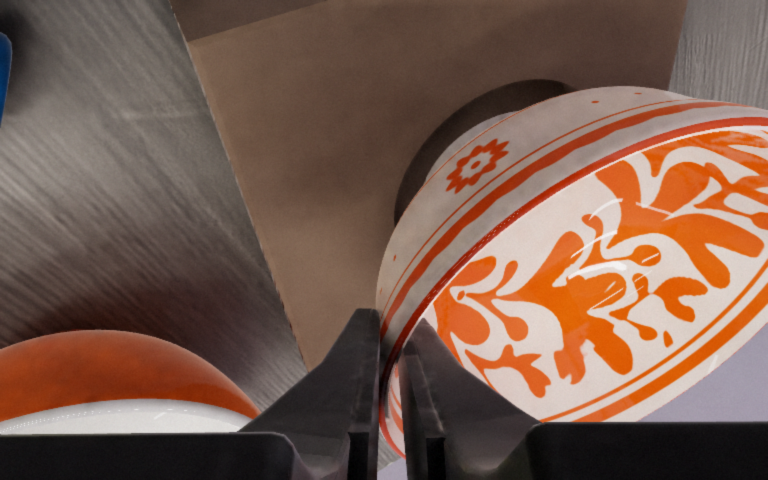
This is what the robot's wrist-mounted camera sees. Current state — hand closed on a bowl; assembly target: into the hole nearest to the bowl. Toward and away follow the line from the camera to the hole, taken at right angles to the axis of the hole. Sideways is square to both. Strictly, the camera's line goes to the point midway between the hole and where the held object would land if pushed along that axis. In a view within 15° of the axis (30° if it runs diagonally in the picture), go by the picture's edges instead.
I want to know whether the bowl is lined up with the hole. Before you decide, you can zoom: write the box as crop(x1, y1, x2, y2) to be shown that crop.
crop(310, 0, 760, 450)
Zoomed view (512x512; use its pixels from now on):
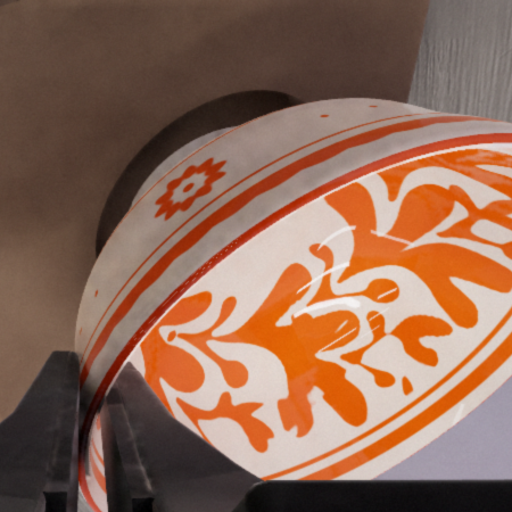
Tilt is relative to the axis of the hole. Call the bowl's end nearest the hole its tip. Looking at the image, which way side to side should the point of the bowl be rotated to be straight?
Left
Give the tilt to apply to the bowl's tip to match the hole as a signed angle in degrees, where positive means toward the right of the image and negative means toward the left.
-4°
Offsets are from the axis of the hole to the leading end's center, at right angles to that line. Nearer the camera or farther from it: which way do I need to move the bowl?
Farther from it.
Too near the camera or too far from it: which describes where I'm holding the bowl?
Too near the camera.
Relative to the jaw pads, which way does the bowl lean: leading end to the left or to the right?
Left
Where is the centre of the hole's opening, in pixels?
[217, 214]
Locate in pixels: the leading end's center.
[213, 209]
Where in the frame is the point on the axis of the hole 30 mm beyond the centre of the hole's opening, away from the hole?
[281, 283]
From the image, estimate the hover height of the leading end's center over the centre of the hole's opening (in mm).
4 mm
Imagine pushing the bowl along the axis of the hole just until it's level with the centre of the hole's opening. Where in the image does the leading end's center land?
[206, 201]
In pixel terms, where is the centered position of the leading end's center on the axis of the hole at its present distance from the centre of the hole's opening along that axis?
[224, 221]
